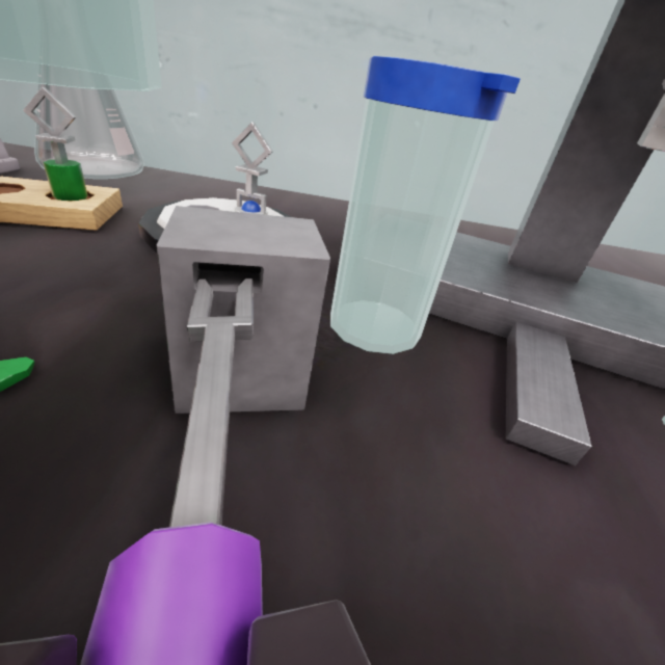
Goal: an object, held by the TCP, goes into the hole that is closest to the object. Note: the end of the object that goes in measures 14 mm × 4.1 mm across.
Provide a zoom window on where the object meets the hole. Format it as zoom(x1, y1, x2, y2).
zoom(120, 210, 320, 410)
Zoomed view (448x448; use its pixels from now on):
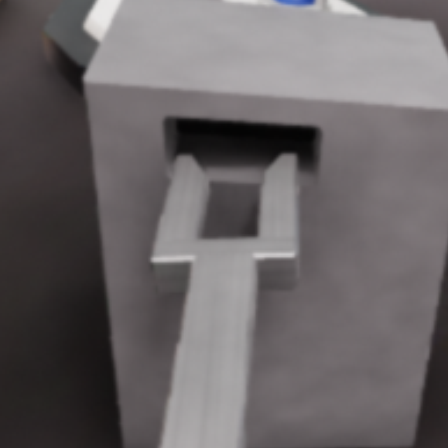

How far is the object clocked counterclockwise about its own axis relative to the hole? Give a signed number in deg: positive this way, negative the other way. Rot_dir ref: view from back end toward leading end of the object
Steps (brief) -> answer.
Across its leading end, its midline runs from (178, 169) to (298, 167)
Matched to the hole, that would run from (177, 164) to (298, 172)
So it's rolled about 5° counterclockwise
Answer: 5

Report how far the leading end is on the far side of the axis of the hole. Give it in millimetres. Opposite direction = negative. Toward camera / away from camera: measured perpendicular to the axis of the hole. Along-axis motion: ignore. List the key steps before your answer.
Leading end at (238, 168), hole at (244, 152)
Gap along the axis ≈ 0.7 mm
Pushed straight in, it lands at (239, 165)
Its miss has a component of 13.4 px away from the camera
Scale that way ≈ 7.35 px/mm
Offset = 13.4 / 7.35 = 1.8 mm
Answer: 1.8

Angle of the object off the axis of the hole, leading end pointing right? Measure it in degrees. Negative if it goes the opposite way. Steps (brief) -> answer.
Leading end at (238, 168)
30 mm back along its center line: (220, 324)
If it were straight, that would be at (225, 323)
The difference has a component of 5.6 px left
At about 11.36 px/mm, that's 5.6 / 11.36 = 0.5 mm
Its back end leans asin(0.5 / 30) = 1° that way, so its leading end points right
Answer: 1

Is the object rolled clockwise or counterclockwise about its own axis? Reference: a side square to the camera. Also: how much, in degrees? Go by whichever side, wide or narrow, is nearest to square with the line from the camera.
11 degrees counterclockwise

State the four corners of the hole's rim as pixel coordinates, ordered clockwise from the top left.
(162, 116), (322, 127), (318, 186), (166, 178)

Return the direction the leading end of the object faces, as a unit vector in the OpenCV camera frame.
[-0.17, -0.58, 0.80]
